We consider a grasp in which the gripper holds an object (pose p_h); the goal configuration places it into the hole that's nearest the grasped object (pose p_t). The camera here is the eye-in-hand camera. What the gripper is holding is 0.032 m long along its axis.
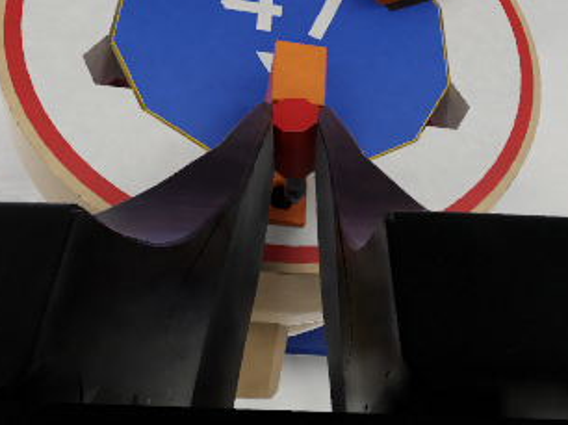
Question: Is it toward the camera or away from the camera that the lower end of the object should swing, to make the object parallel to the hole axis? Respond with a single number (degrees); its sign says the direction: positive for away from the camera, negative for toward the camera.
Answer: 11
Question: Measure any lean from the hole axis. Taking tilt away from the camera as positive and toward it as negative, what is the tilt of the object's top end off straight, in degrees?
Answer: +11°
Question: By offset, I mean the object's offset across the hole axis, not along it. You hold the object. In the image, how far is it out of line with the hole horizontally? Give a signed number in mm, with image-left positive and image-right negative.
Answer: -4 mm
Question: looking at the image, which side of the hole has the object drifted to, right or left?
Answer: right
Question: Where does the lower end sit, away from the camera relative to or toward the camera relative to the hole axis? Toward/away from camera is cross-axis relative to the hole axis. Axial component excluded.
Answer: toward
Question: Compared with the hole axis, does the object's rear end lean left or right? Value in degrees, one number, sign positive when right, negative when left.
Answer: -13
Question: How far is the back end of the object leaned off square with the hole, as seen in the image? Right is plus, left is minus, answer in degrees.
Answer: -13°
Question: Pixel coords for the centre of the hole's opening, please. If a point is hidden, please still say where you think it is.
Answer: (281, 195)
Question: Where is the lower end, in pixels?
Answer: (295, 200)
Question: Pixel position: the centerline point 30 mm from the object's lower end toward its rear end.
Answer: (294, 118)
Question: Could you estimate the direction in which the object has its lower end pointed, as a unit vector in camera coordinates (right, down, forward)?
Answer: [-0.03, 0.73, 0.68]
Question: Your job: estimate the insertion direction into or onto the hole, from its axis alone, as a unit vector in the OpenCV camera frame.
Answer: [-0.20, 0.53, 0.82]
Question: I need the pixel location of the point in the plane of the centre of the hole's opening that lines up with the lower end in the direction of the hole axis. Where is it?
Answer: (293, 205)
